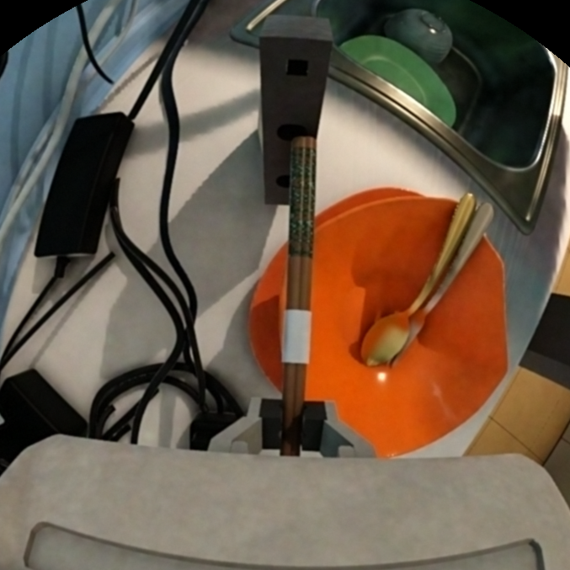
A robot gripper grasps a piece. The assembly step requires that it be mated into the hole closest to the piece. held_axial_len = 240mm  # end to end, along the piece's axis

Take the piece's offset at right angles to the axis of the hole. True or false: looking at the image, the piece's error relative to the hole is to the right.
True
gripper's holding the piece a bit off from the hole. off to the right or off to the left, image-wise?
to the right
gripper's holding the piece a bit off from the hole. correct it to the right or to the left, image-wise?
to the left
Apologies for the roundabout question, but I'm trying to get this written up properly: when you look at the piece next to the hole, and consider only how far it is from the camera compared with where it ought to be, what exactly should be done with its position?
Move it closer to the camera
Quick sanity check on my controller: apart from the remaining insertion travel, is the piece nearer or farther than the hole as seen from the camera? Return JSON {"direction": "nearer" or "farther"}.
{"direction": "farther"}
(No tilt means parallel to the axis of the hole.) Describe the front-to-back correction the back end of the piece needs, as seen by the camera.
Leaning toward the camera
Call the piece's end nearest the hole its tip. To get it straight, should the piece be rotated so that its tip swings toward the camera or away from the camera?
Away from the camera
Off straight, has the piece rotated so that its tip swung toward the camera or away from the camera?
Toward the camera
